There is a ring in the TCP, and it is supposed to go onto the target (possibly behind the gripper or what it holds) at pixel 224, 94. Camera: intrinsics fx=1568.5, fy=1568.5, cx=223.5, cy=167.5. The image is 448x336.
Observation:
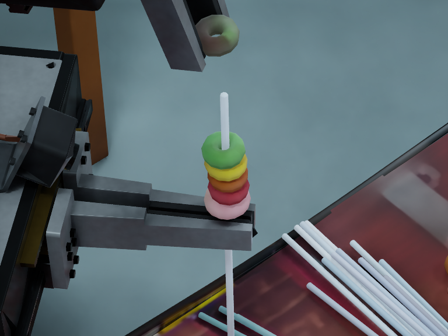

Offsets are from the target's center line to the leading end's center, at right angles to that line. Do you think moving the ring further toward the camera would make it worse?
Yes
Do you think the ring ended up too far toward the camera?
Yes
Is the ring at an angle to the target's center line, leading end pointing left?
No
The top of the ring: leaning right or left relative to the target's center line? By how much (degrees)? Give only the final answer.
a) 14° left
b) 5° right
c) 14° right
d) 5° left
d
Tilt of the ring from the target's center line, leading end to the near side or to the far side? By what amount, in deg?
Far side, 4°
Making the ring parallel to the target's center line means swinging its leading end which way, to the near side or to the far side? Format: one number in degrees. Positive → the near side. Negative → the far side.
4
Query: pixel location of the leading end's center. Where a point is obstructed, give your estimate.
(217, 42)
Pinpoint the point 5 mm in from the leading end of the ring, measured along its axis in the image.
(215, 33)
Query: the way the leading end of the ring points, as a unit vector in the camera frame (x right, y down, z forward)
[0.10, 0.63, 0.77]
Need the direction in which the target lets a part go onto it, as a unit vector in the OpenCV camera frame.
[0.01, 0.69, 0.73]
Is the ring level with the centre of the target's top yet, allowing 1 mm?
No
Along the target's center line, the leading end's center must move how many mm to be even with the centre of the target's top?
28 mm
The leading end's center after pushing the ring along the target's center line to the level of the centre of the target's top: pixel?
(218, 95)
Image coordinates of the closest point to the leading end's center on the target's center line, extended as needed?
(223, 40)
